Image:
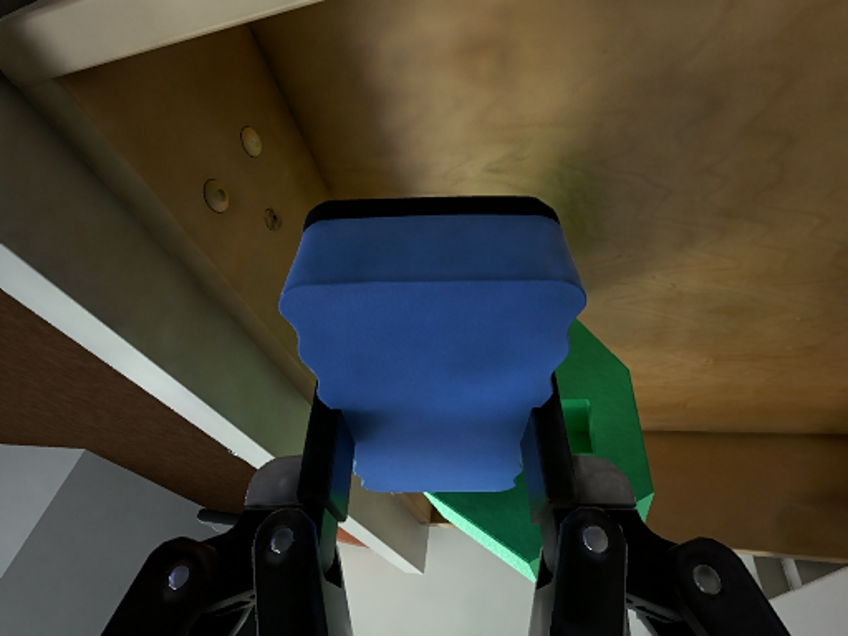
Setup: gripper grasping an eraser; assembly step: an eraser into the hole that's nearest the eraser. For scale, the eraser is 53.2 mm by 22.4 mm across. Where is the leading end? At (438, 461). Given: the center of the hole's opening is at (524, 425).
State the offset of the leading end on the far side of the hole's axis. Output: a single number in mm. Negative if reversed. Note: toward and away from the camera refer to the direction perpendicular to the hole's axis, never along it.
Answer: -11.7
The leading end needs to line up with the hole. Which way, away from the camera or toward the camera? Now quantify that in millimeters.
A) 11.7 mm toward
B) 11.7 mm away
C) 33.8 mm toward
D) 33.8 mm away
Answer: B
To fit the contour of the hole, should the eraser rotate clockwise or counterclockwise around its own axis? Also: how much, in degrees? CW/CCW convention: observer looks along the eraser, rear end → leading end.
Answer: Clockwise, 6°
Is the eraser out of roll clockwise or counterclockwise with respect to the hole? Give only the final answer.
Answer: Counterclockwise
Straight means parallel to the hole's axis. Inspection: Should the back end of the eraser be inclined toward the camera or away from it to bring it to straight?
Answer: The back end should be inclined 6° away from the camera.
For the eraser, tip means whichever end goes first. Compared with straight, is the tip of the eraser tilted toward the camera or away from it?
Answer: The tip is tilted 6° away from the camera.
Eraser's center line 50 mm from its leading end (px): (435, 394)
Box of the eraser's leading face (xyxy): [374, 432, 503, 493]
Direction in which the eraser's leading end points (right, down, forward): [0.04, 0.63, 0.78]
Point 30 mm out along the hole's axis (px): (515, 390)
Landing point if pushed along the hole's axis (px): (454, 484)
